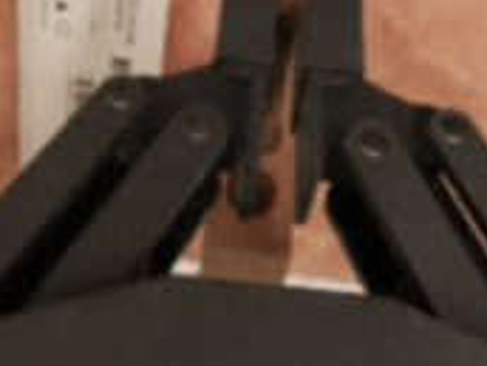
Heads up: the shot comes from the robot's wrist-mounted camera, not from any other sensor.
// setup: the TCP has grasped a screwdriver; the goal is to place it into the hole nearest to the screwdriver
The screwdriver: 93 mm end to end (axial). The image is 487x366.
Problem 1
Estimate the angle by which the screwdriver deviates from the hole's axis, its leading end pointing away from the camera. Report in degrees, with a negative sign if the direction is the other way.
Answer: 0
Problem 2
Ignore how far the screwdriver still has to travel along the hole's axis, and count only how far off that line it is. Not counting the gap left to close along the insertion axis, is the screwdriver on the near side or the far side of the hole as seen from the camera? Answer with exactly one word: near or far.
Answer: near
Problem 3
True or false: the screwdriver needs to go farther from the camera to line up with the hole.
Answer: True
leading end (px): (263, 137)
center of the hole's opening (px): (251, 190)
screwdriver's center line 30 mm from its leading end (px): (280, 41)
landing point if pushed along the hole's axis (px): (250, 205)
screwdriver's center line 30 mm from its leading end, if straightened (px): (280, 42)
